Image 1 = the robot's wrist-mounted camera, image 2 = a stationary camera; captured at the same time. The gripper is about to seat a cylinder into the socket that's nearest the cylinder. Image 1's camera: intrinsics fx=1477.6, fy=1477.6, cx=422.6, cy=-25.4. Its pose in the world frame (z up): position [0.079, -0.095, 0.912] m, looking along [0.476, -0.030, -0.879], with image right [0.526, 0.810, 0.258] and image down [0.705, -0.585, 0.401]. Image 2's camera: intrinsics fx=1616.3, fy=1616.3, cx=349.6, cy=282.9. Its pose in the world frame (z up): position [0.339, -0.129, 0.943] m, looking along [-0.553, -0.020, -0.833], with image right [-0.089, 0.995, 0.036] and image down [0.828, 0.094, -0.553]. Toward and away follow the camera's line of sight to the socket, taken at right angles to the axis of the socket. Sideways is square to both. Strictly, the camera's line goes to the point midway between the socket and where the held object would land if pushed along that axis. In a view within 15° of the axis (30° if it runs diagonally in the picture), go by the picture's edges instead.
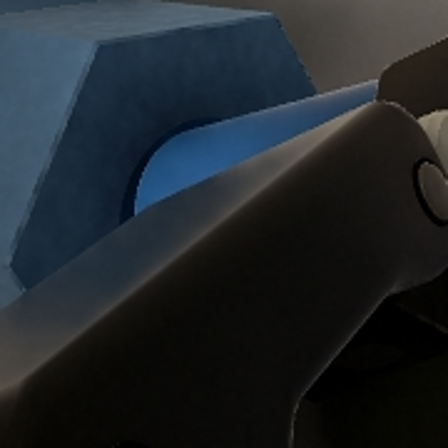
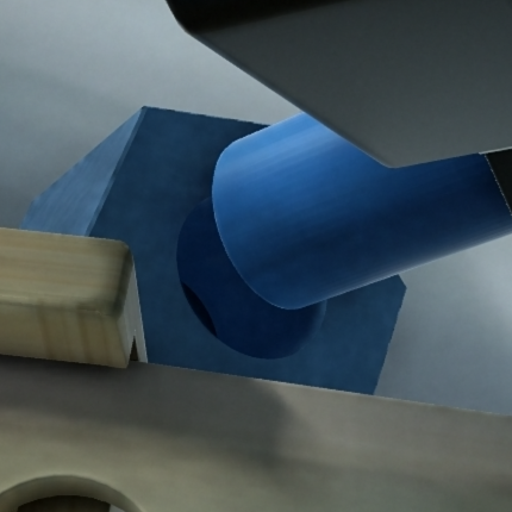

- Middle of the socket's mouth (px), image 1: (202, 213)
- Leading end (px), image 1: (205, 228)
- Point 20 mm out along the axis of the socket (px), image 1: (287, 237)
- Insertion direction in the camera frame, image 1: [-0.71, -0.05, 0.70]
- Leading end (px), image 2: (265, 225)
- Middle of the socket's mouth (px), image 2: (254, 274)
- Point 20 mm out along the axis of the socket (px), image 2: (324, 229)
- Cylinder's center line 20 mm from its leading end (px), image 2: (368, 185)
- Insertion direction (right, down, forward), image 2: [-0.59, 0.34, 0.73]
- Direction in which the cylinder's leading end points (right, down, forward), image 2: [-0.82, 0.29, 0.50]
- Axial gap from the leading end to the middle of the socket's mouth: 8 mm
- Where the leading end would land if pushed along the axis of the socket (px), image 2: (237, 244)
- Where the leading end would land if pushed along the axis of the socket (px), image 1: (171, 219)
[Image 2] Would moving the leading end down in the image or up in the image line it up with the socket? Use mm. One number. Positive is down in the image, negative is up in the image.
6
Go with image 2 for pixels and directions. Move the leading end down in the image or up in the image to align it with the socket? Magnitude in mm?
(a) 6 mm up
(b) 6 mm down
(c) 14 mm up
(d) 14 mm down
b
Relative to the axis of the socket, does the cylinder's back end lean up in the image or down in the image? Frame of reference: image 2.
Down
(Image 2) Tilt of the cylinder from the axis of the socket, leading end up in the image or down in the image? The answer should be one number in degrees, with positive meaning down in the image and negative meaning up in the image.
-10.4
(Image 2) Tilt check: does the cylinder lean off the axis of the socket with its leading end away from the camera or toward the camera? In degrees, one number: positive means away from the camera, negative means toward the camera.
-16.1
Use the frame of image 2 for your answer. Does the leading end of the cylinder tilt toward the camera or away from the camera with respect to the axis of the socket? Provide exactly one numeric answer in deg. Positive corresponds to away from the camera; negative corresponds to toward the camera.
-16.1
